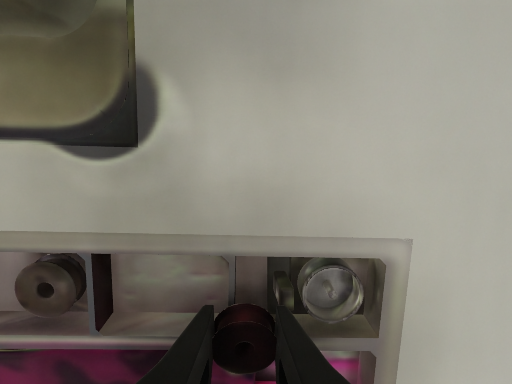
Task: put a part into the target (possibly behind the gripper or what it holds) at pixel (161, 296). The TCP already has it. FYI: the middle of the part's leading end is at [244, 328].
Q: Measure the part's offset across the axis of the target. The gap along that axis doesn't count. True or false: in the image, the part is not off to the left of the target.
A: True

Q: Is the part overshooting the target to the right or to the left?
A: right

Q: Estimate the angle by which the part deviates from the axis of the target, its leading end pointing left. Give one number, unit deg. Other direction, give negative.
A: 3

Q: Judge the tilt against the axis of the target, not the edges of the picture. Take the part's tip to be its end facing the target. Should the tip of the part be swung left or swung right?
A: It should be swung right.

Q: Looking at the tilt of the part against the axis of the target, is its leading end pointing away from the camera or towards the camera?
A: towards

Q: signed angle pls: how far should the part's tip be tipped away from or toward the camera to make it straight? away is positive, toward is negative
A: +11°

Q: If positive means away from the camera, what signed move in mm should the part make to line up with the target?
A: -3.1 mm
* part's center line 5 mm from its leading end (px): [244, 340]
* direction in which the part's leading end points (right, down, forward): [-0.03, -0.37, 0.93]
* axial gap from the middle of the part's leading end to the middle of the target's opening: 3.6 mm
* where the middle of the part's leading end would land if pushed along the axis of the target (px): [244, 322]
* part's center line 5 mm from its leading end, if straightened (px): [244, 337]
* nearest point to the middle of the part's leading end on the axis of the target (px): [158, 302]
